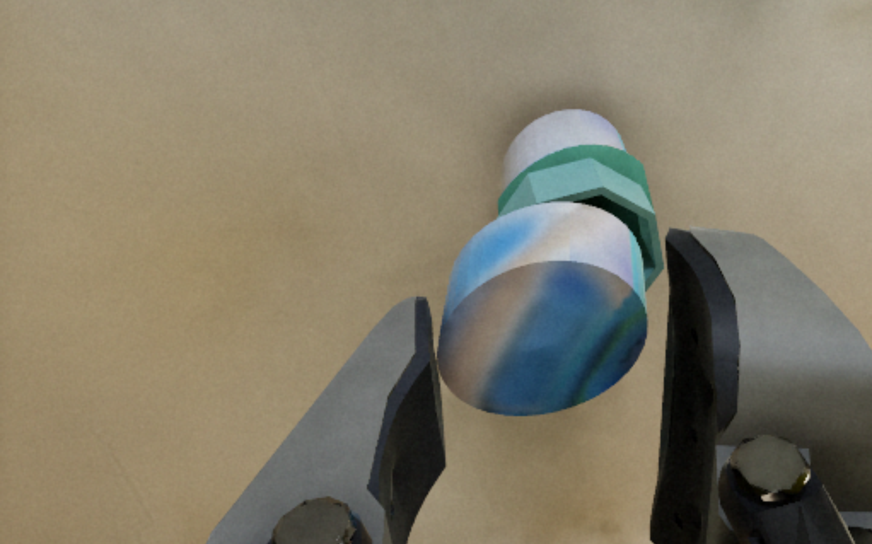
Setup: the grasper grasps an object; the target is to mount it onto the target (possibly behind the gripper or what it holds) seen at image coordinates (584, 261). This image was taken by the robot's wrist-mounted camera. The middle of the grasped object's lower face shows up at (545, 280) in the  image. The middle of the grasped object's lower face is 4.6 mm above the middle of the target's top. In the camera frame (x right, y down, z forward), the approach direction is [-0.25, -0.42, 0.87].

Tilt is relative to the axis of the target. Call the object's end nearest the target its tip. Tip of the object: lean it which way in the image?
Left

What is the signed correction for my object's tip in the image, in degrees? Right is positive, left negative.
-9.7°

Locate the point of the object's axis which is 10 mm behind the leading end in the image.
(546, 325)

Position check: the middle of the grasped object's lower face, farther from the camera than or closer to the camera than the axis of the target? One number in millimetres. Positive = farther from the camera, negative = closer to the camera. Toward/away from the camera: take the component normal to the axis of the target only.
-2.0

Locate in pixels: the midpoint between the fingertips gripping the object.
(546, 312)

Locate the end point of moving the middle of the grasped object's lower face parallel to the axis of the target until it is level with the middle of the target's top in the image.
(541, 265)

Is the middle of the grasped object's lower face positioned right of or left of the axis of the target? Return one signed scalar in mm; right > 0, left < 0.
-6.9

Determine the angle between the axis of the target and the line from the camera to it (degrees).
33.2°

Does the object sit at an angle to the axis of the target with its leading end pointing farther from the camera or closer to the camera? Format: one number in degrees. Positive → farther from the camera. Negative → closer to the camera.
-7.9

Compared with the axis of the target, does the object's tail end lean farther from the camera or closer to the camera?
farther

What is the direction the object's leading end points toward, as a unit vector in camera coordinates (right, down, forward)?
[-0.11, -0.58, 0.81]
